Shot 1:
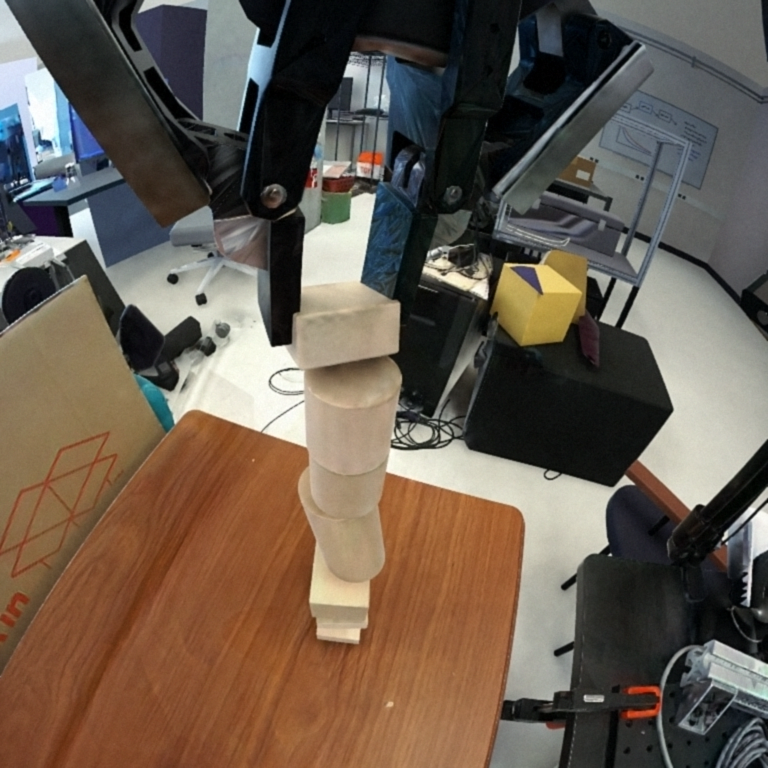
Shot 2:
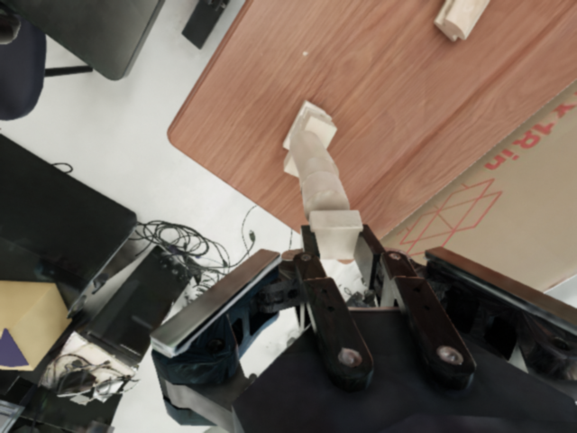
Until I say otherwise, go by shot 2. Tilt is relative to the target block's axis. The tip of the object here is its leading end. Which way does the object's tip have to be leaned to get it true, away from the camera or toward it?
Away

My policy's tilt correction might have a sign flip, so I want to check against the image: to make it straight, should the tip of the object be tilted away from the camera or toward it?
The tip should be tilted away from the camera.

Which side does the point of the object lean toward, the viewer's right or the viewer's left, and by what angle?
The viewer's right, 5°

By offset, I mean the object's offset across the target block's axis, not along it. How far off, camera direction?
9.4 mm too far from the camera.

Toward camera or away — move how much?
9.4 mm toward the camera.
